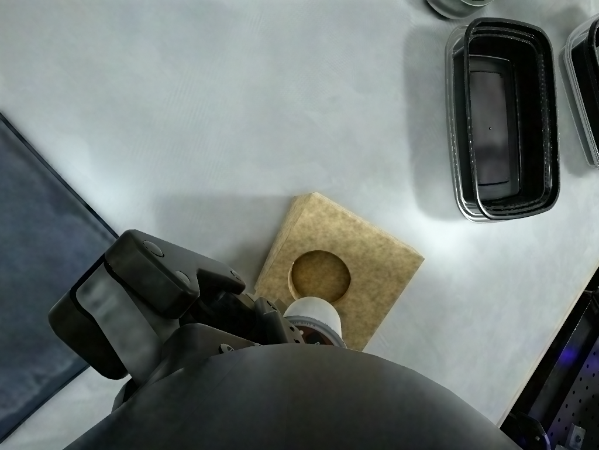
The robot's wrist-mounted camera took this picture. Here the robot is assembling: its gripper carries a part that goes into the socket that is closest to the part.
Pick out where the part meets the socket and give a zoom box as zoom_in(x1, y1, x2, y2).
zoom_in(200, 220, 400, 420)
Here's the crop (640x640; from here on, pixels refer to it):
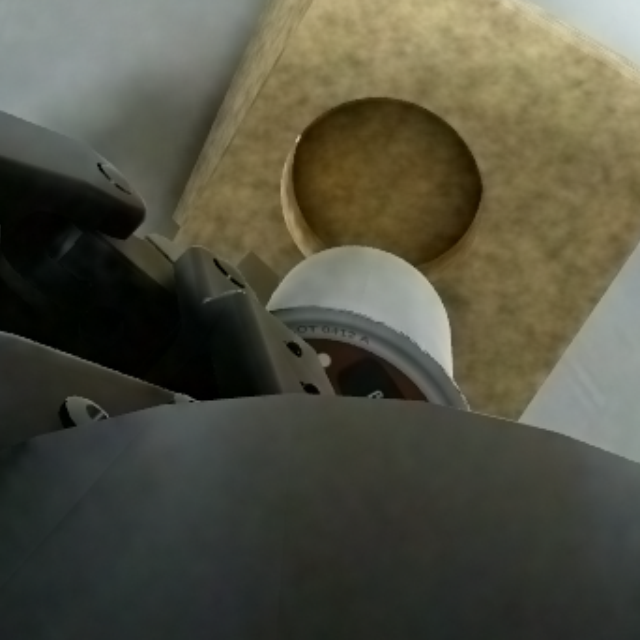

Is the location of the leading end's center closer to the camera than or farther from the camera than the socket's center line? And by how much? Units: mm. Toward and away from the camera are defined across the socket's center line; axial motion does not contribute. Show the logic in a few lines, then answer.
Leading end at [358, 331], socket at [380, 196]
Gap along the axis ≈ 20.1 mm
Pushed straight in, it lands at [369, 291]
Its miss has a component of 93.6 px farther from the camera
Scale that way ≈ 4.3 px/mm
Offset = 93.6 / 4.3 = 21.8 mm
Answer: 21.8 mm farther

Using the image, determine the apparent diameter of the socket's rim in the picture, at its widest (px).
205

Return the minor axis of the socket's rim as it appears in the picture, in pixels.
193

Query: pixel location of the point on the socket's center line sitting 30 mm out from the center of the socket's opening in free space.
[366, 245]

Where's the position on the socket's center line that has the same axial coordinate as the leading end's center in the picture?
[371, 227]

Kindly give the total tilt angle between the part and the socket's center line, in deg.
1
